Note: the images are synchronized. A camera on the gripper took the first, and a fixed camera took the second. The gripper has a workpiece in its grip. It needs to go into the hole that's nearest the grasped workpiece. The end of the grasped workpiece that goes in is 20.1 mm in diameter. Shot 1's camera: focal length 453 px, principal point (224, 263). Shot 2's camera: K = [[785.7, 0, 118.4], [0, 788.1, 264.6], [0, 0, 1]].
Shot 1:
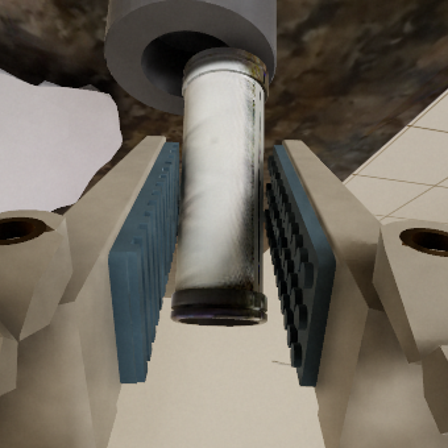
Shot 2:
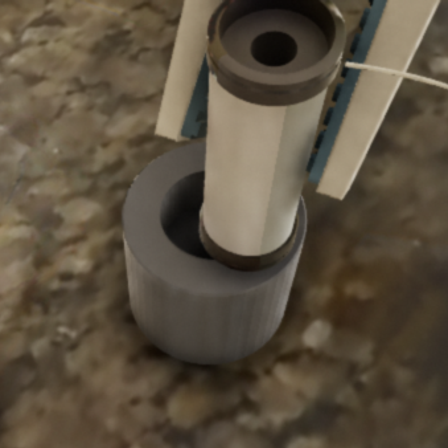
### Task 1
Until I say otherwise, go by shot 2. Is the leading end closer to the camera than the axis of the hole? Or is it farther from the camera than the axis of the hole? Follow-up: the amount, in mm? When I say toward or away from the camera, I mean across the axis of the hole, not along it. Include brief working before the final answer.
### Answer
Shot 2: leading end at (246, 231), hole at (213, 213)
Shot 1: leading end at (225, 75), hole at (190, 68)
Let g be the gap along the axis, d the offset away from shot 2's camera, and s the offset to the right in shot 2
s ≈ 7.5 mm
In shot 2 it looks -3.2 mm out along the axis: 0.55 g + 0.83 d - 0.03 s = -3.2
In shot 1 it looks 0.7 mm out along the axis: 0.78 g - 0.58 d - 0.23 s = 0.7
Solving: g = 0.3 mm, d = -3.8 mm
=> Closer, 3.8 mm
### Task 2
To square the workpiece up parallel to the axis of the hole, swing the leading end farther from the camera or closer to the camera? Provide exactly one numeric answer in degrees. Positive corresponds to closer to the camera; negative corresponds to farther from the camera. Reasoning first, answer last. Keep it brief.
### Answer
If it were straight, the workpiece would be seen about 33° from end-on
It's seen about 30° from end-on
Its back end leans 33 - 30 = 3° closer to the camera, so its leading end points farther from the camera
=> +3
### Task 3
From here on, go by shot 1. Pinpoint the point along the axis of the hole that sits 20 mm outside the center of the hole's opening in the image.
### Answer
(186, 144)
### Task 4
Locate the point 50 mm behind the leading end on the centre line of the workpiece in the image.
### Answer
(220, 281)
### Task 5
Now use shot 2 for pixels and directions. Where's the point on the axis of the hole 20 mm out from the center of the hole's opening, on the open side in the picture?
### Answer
(218, 156)
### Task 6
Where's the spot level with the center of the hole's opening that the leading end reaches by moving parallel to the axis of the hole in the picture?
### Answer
(246, 232)
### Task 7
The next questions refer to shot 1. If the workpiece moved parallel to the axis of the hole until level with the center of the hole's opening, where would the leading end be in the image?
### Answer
(225, 74)
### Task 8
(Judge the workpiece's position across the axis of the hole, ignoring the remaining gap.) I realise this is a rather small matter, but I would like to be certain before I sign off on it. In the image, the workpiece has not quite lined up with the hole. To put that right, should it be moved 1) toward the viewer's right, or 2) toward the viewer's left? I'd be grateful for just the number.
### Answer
2
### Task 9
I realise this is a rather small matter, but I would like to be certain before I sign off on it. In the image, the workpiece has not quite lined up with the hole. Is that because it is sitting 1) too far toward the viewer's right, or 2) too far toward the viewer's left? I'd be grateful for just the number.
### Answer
1
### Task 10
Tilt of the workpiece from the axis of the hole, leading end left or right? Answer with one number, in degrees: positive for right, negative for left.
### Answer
-1
